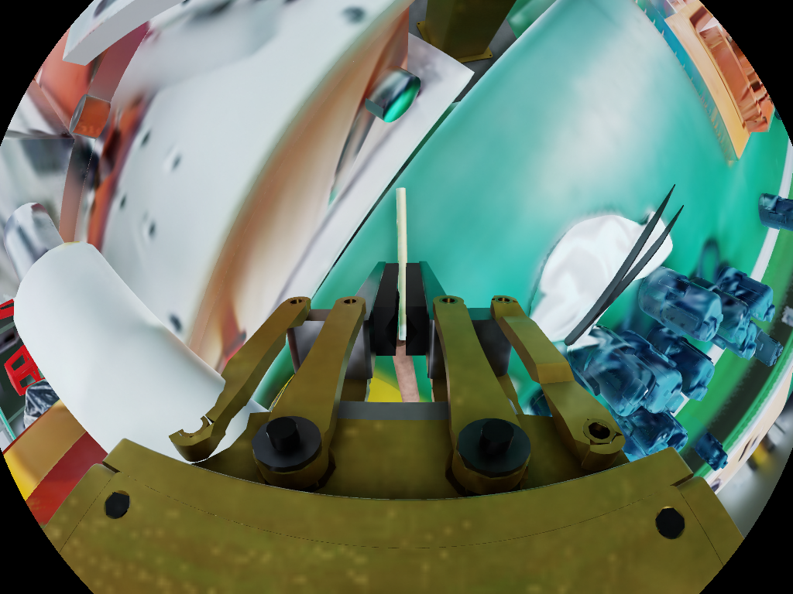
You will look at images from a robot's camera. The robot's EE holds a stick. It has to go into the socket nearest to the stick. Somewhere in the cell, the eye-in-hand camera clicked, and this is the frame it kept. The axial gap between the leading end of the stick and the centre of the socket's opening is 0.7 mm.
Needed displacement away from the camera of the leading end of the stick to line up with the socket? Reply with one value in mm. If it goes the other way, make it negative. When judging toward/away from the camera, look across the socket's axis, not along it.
-2

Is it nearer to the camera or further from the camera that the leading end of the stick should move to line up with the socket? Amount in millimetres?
nearer, 2 mm

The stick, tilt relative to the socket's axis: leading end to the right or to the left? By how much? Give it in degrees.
left, 9°

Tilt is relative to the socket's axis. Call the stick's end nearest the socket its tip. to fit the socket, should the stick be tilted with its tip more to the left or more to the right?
right

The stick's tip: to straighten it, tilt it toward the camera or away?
Away, by 6°.

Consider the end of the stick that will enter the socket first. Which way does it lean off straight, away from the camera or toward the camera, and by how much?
Toward the camera, 6°

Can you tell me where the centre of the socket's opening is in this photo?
[399, 341]

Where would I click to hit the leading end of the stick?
[403, 338]

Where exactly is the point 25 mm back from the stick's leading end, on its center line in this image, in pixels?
[402, 298]

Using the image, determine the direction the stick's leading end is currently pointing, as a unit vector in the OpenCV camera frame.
[0.02, 0.98, 0.21]

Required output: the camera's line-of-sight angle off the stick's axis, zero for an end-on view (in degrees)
70°

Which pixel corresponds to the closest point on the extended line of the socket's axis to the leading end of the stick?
[399, 340]

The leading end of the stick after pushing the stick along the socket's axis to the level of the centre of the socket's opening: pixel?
[403, 339]
